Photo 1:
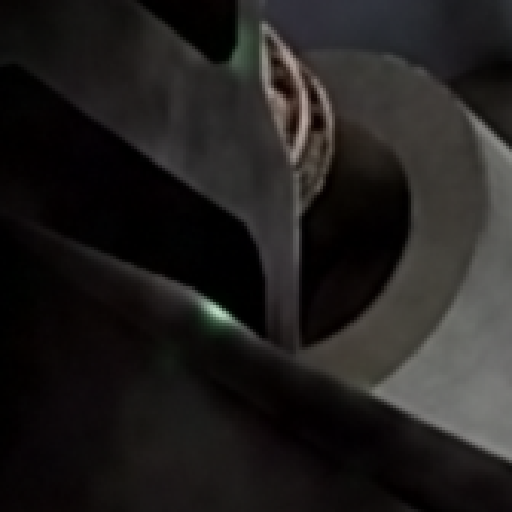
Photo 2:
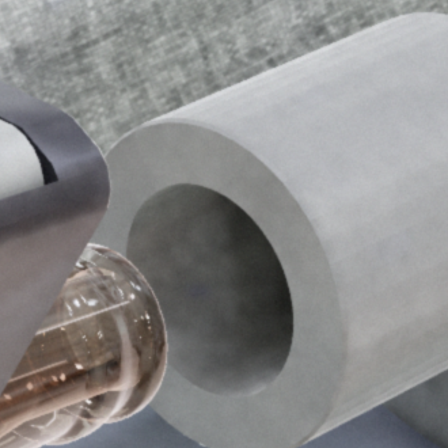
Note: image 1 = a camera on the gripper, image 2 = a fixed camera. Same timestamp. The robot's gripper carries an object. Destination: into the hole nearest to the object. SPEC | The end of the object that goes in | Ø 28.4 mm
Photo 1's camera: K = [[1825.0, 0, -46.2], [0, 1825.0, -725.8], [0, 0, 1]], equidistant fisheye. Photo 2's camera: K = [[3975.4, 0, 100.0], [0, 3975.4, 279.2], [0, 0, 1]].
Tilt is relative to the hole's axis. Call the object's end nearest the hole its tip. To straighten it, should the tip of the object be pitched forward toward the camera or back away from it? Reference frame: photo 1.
The tip should be pitched forward toward the camera.
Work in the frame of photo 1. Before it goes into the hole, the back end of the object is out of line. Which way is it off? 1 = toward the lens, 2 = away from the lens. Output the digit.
1
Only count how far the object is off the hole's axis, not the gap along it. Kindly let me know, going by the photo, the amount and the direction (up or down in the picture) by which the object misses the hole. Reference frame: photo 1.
Up, 3.3 mm
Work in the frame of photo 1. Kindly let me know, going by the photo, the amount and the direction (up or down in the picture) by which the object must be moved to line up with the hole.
Down, 3.3 mm
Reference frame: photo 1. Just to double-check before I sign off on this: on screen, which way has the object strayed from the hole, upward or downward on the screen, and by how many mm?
Upward, 3.3 mm
